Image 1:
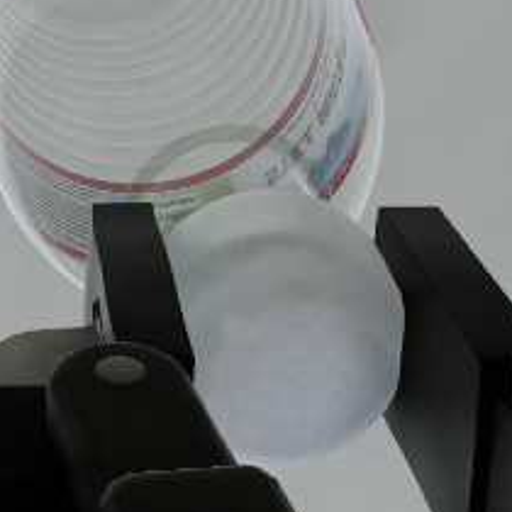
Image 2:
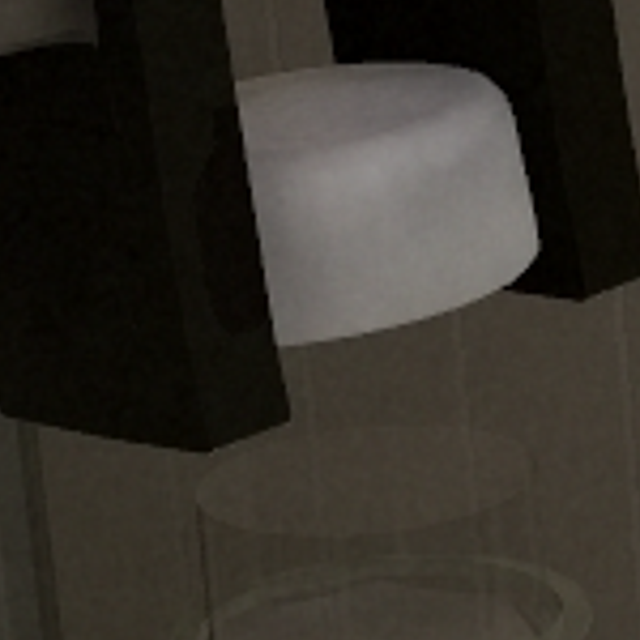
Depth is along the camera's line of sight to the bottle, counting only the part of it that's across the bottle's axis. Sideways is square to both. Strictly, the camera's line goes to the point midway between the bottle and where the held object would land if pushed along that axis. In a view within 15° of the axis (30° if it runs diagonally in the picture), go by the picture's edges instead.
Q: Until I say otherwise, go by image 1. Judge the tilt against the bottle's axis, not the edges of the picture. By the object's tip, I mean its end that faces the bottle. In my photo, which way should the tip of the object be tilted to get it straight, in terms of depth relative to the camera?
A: Toward the camera
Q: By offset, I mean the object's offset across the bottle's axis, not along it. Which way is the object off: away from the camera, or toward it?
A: toward
